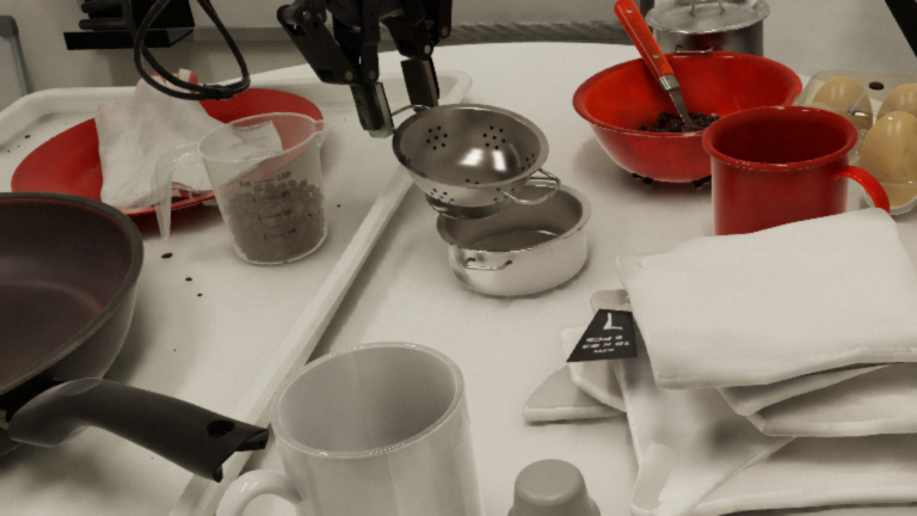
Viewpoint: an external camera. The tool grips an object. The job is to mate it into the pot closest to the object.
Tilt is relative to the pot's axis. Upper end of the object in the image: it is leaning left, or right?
right
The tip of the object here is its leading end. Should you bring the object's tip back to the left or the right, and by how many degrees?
The right, 9°
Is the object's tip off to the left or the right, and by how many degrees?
The left, 9°
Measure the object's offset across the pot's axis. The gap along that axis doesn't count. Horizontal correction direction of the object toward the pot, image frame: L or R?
R
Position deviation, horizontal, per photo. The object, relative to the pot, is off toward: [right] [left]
Left
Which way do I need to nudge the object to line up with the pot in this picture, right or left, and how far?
Right, 28 mm
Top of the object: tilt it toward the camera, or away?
Away
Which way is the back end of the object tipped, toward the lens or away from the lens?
Toward the lens
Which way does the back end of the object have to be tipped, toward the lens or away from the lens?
Away from the lens
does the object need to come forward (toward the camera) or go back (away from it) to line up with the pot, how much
forward, 22 mm
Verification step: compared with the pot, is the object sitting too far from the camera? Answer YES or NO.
YES
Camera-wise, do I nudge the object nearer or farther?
nearer
